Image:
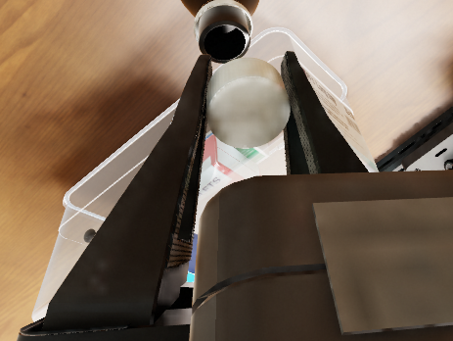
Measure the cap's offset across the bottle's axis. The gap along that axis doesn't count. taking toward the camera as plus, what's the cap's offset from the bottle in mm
-3.5 mm
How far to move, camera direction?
3.5 mm toward the camera.
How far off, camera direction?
3.5 mm too far from the camera.
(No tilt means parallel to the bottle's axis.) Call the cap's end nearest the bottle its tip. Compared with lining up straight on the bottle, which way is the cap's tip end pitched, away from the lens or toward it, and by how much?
Away from the lens, 11°
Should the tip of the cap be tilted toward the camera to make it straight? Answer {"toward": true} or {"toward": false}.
{"toward": true}
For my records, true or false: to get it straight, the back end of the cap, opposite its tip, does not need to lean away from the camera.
False
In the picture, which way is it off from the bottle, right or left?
right
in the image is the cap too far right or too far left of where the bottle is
too far right
